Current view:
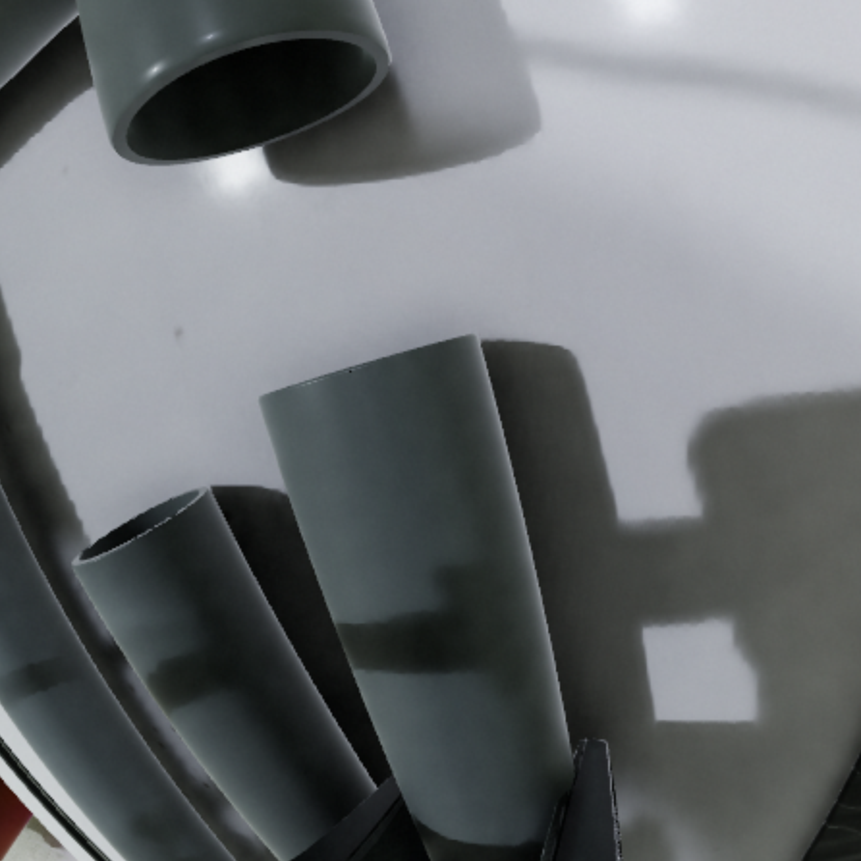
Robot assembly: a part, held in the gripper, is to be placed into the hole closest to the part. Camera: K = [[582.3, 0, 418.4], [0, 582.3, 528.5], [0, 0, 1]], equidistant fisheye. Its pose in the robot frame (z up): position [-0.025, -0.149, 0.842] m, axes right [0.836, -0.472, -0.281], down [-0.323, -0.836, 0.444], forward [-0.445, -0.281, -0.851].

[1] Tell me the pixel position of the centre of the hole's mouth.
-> (251, 103)

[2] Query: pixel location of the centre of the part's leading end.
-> (365, 362)

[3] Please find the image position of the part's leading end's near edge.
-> (369, 361)

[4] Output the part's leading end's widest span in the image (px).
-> 230 px

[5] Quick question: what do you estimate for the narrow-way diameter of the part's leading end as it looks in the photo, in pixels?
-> 4 px

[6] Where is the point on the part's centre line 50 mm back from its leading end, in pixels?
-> (470, 716)

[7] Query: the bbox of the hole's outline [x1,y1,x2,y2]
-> [130, 39, 372, 157]

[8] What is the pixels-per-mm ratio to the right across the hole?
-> 9.1

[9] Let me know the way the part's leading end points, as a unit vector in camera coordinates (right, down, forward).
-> [-0.27, -0.92, -0.30]

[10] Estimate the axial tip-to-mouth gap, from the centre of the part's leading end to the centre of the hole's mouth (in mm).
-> 33.2 mm

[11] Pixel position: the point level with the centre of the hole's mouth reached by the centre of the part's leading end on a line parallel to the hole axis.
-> (282, 102)

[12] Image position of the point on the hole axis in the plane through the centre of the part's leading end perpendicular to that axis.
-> (338, 373)

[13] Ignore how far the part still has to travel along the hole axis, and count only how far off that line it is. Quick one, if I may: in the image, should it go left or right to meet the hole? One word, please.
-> left

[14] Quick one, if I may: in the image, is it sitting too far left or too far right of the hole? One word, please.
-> right

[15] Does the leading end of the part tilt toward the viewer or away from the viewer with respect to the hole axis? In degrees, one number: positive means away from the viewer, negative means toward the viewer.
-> 5

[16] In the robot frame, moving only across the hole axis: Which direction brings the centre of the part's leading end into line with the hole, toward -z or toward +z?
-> +z

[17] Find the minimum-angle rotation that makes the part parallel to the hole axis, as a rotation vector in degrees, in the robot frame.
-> [5, -1, -1]

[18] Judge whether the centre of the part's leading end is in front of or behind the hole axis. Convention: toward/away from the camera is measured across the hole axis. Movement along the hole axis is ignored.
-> behind

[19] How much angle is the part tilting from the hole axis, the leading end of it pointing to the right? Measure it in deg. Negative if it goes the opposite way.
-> 1

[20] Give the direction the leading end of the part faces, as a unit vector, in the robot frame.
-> [0.20, 0.98, -0.08]
